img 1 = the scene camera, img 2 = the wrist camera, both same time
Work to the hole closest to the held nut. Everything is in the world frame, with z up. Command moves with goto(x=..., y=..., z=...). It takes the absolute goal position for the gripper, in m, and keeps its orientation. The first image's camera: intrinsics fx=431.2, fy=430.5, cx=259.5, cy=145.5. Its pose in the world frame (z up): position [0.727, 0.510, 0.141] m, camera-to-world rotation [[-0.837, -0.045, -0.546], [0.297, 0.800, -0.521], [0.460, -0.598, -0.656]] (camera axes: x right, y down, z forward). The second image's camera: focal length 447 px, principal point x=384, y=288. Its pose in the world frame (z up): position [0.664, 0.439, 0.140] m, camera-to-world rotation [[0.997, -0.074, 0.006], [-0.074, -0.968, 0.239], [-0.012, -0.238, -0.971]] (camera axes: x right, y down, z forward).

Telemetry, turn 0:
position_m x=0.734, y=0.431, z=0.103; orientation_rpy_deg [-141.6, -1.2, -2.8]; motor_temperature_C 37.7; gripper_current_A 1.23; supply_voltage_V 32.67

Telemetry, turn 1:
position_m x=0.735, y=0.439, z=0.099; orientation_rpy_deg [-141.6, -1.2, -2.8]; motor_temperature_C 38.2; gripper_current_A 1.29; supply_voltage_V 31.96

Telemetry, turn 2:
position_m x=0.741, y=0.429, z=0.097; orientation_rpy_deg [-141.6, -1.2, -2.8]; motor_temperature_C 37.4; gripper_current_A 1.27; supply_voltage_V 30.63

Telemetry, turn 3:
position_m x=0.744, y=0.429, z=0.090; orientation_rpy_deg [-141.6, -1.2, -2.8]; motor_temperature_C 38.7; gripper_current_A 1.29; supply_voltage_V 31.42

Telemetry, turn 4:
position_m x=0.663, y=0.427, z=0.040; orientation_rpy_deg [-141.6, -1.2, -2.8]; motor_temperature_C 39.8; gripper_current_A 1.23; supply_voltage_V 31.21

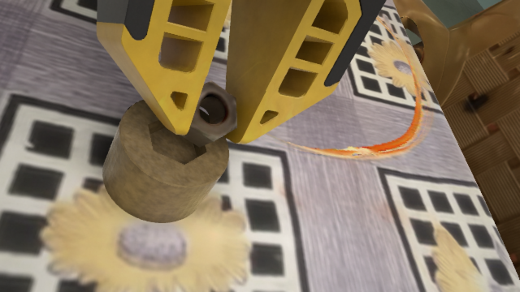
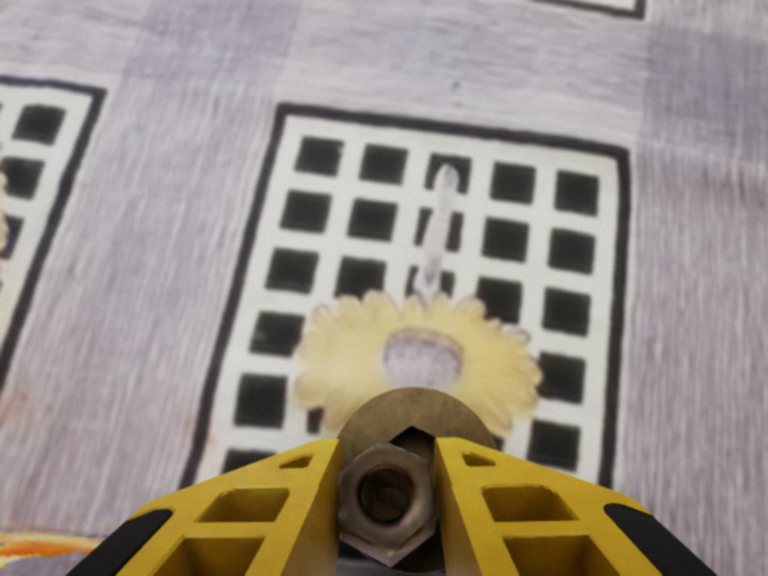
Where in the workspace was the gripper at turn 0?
x=0.734, y=0.431, z=0.103
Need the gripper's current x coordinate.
0.663
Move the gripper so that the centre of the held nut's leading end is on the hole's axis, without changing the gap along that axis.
goto(x=0.670, y=0.432, z=0.040)
